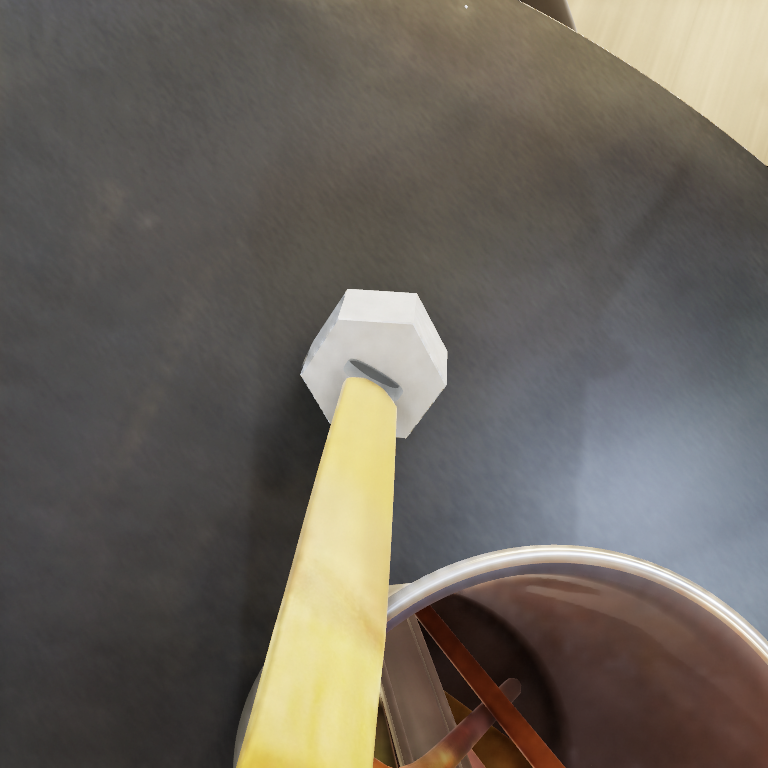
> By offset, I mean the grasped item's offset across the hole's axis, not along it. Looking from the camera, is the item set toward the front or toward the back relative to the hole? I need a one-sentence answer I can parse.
It is set toward the back.
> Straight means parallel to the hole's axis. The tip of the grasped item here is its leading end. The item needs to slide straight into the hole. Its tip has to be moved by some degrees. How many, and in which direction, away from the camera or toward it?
3 degrees, toward the camera.
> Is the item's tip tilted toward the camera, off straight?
No.
